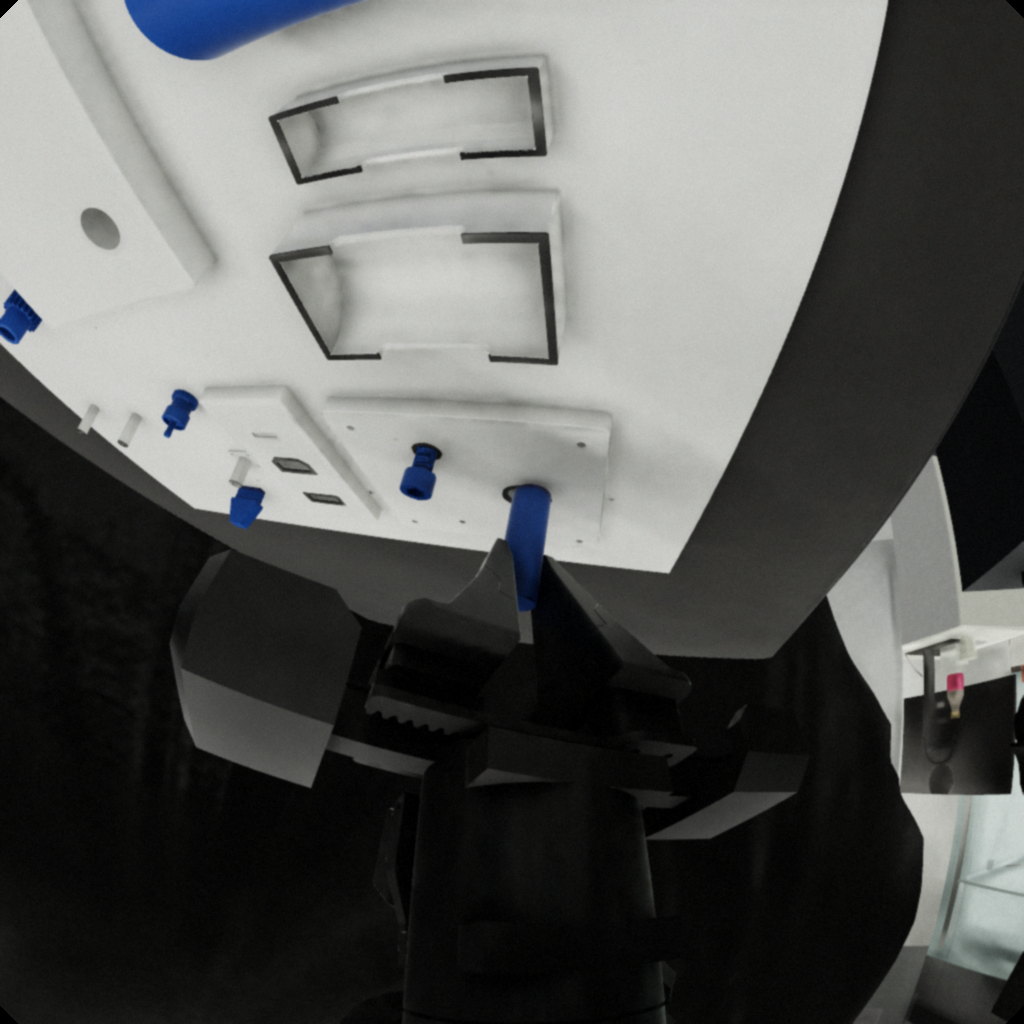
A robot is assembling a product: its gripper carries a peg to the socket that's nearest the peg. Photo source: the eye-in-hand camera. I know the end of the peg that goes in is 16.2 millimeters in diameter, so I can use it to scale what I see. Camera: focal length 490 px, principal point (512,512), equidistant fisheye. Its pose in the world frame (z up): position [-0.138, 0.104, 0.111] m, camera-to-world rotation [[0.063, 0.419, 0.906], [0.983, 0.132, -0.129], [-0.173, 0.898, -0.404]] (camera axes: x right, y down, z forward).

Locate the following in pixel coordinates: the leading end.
(532,494)
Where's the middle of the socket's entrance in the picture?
(526,497)
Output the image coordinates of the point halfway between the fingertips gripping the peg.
(524,554)
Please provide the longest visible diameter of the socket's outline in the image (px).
39 px
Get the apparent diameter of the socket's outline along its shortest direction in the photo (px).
17 px
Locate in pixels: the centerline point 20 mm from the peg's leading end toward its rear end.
(525,534)
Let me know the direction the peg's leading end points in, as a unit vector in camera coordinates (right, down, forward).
[0.16, -0.82, 0.55]
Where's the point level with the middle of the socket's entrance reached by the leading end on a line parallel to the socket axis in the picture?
(533,489)
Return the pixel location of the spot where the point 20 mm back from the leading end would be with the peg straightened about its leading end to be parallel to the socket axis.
(524,538)
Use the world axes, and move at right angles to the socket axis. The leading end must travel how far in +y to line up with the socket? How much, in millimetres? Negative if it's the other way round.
-3
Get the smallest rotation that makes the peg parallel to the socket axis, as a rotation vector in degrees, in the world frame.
[1, 9, 0]
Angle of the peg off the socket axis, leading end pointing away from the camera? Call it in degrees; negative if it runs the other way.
9
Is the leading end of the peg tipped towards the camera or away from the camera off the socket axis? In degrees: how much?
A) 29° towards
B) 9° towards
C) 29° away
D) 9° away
D
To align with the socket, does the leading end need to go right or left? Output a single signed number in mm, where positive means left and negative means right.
2
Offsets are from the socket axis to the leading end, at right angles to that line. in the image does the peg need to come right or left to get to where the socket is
left
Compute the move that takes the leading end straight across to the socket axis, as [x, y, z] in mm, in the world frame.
[8.0, -3.1, 0.0]
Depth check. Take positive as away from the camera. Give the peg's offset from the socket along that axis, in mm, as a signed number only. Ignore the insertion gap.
-8
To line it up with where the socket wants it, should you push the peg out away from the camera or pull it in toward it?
Push out
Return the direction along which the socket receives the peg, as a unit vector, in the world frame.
[0.00, 0.00, -1.00]
